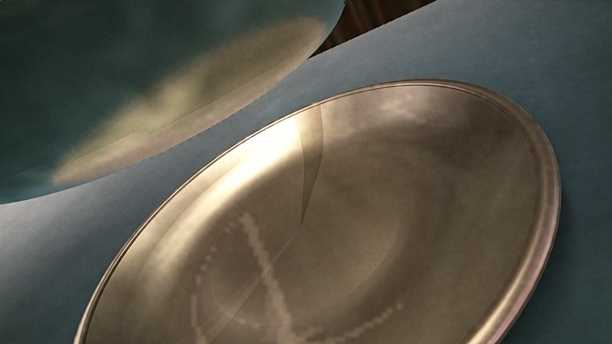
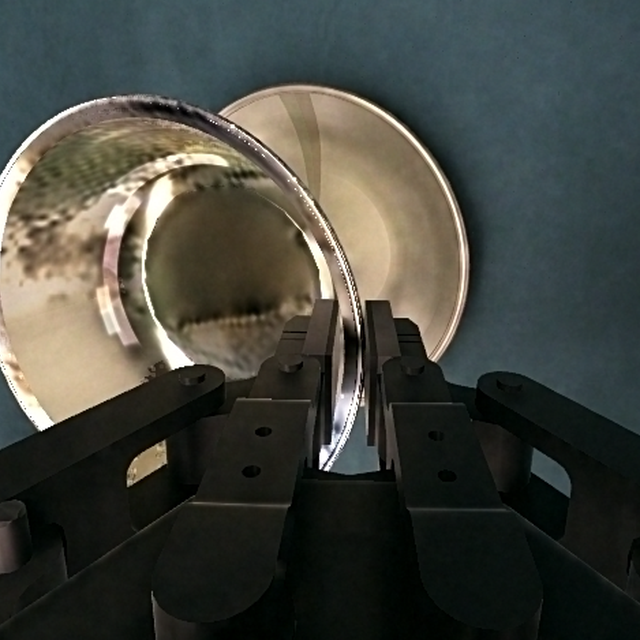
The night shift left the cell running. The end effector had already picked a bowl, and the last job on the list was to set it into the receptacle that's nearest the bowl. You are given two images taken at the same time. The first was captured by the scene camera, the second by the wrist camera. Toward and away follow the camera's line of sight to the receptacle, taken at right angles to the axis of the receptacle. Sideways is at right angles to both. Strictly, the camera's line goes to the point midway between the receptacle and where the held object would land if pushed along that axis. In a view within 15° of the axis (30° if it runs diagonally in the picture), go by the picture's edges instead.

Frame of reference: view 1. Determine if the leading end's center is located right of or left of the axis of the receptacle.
left

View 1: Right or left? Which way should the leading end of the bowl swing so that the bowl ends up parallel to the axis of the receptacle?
right
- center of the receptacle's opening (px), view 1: (279, 196)
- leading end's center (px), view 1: (177, 104)
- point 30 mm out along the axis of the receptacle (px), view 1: (223, 111)
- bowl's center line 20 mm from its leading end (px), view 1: (129, 26)
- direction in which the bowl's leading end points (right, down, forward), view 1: [0.37, 0.81, 0.46]
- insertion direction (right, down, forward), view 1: [0.44, 0.77, 0.46]
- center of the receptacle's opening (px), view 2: (302, 256)
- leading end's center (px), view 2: (230, 285)
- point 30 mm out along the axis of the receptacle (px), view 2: (262, 277)
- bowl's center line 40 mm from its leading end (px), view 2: (158, 322)
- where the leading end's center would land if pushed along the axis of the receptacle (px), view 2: (282, 258)
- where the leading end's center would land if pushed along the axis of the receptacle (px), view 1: (251, 208)

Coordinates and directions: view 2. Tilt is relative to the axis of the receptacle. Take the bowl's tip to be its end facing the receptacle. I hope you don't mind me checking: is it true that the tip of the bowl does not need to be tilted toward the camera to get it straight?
No

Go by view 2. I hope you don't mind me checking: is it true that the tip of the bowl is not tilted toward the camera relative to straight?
Yes
